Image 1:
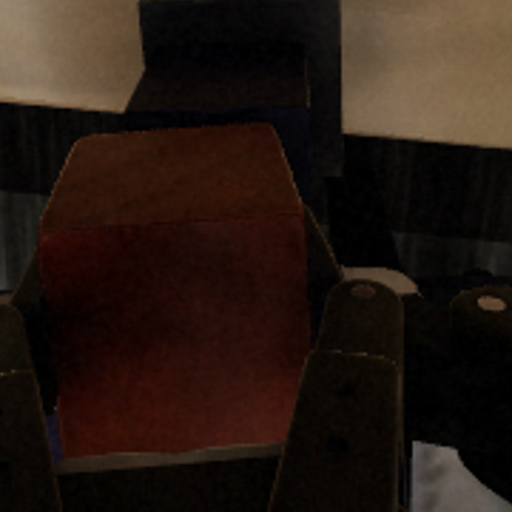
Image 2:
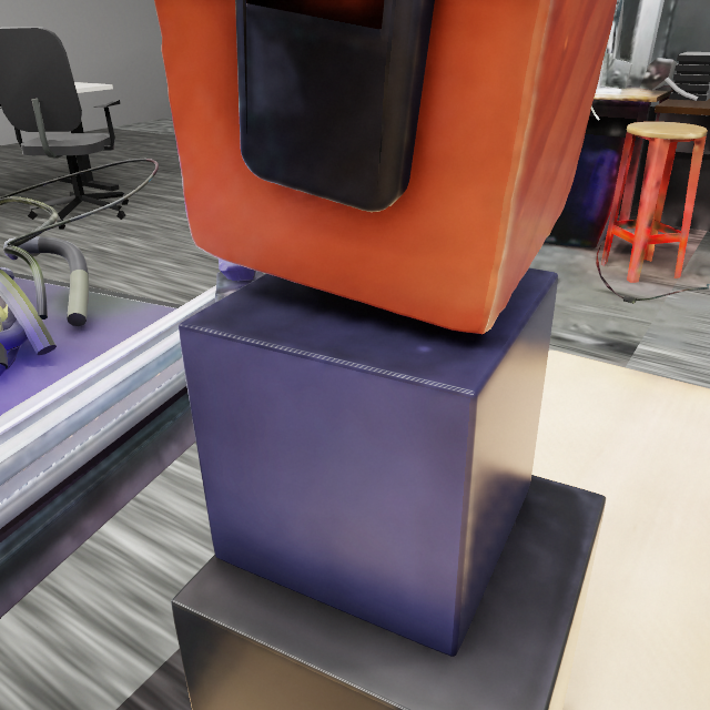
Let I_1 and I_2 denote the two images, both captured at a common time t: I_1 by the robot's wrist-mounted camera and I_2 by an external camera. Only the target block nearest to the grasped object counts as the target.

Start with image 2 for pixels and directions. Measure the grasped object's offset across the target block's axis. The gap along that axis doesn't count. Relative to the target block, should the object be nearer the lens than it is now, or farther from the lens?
Nearer

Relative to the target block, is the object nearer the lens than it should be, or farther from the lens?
Farther

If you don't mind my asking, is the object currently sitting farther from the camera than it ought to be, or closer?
farther

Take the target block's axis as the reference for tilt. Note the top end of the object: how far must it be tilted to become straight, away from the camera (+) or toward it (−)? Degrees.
11°

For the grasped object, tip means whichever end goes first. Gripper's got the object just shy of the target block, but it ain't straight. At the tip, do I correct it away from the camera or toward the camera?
Toward

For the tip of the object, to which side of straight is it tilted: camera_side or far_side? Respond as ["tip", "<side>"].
["tip", "far_side"]

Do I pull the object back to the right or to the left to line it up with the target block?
left

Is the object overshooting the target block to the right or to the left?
right

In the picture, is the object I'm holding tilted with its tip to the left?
Yes

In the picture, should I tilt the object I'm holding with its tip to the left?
No
